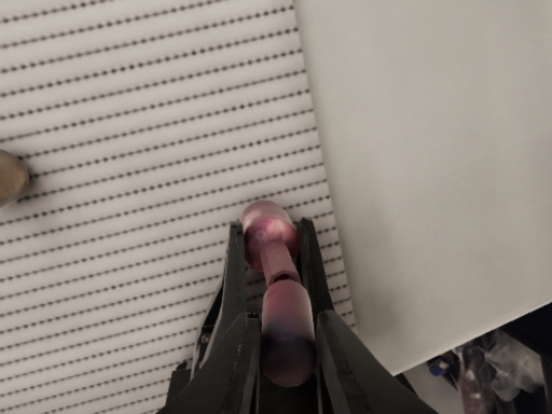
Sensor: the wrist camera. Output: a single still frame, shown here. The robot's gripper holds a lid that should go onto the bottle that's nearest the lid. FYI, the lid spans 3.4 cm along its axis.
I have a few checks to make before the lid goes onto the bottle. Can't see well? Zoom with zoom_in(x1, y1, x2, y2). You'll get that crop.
zoom_in(200, 220, 380, 400)
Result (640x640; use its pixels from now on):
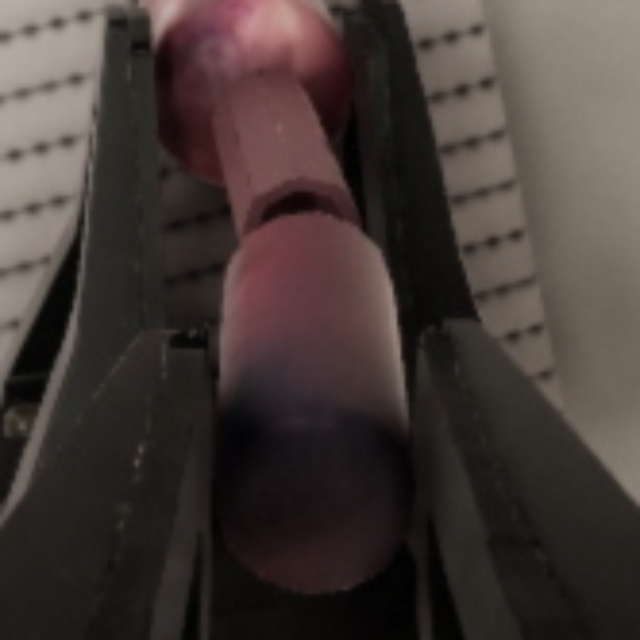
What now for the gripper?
Tilt the lid's tail end 7° right and 8° away from the camera, pivoting on its leading end. Shift the lid 1.2 mm right and 2.3 mm towards the camera. Then slide it straight on.
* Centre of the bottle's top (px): (301, 232)
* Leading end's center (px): (307, 289)
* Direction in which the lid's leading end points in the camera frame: [0.01, -0.19, 0.98]
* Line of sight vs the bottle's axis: 30°
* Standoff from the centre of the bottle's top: 6.3 mm
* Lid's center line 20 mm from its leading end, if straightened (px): (350, 421)
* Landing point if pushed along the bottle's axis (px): (296, 256)
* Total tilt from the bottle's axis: 11°
